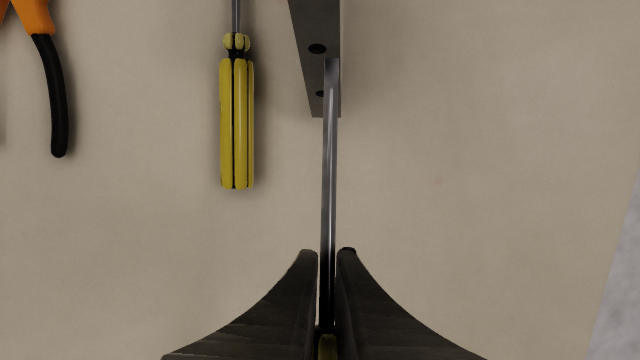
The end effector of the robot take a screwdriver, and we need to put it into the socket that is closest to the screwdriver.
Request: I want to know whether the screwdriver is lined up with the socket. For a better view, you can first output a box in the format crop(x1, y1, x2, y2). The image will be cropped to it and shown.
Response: crop(270, 40, 390, 160)
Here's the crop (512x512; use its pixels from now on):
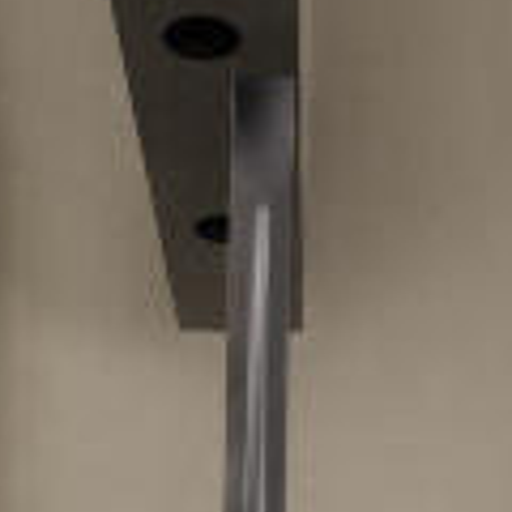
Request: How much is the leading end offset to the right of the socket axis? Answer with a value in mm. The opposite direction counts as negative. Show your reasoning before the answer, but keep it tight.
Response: Leading end at [263, 79], socket at [202, 38]
Gap along the axis ≈ 4.9 mm
Pushed straight in, it lands at [264, 26]
Its miss has a component of 62.0 px to the right
Scale that way ≈ 12.05 px/mm
Offset = 62.0 / 12.05 = 5.1 mm
Answer: 5.1
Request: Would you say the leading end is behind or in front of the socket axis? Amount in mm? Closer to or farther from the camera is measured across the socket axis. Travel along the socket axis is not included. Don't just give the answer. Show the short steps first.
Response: Leading end at [263, 79], socket at [202, 38]
Gap along the axis ≈ 4.9 mm
Pushed straight in, it lands at [264, 26]
Its miss has a component of 14.7 px toward the viewer
Scale that way ≈ 6.89 px/mm
Offset = 14.7 / 6.89 = 2.1 mm
Answer: In front, 2.1 mm
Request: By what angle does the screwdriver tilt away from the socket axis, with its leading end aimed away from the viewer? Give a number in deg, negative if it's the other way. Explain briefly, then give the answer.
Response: Leading end at [263, 79]
20 mm back along its center line: [258, 318]
If it were straight, that would be at [255, 308]
The difference has a component of 11.6 px away from the viewer
At about 4.99 px/mm, that's 11.6 / 4.99 = 2.3 mm
Its back end leans asin(2.3 / 20) = 7° that way, so its leading end points toward the viewer
Answer: -7
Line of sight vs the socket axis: 58 degrees
